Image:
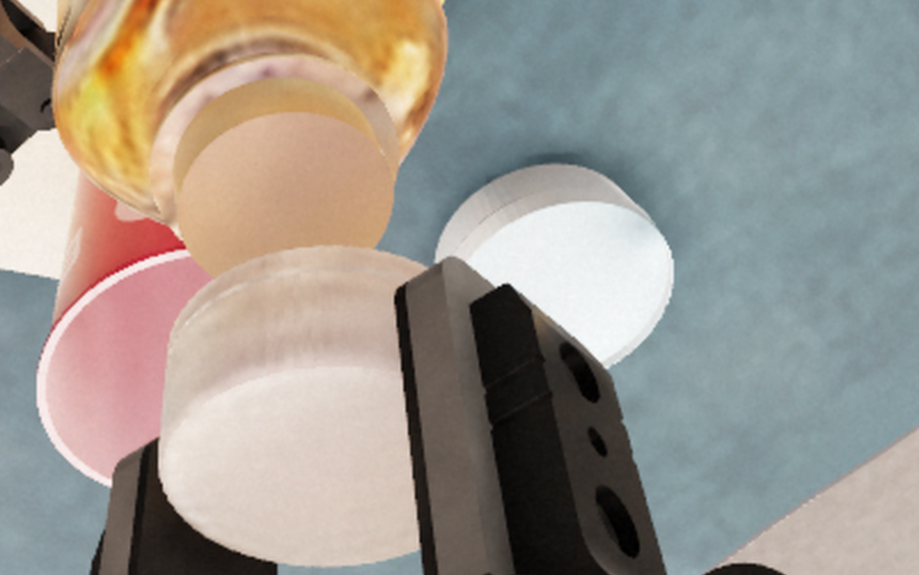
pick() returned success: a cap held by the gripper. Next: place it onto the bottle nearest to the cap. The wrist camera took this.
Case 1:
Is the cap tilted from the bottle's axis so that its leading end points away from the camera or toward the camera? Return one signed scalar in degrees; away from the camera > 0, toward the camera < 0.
-7
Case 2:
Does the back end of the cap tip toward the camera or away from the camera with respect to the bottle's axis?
Away
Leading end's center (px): (326, 354)
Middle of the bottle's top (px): (287, 207)
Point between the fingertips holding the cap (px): (331, 436)
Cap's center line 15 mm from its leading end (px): (330, 462)
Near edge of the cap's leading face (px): (295, 246)
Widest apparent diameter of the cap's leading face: 316 px
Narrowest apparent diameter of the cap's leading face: 204 px
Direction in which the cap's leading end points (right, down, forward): [-0.02, -0.59, 0.81]
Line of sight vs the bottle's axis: 37°
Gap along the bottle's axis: 30.5 mm
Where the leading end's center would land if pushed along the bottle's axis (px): (288, 207)
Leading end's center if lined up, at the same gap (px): (325, 354)
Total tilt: 12°
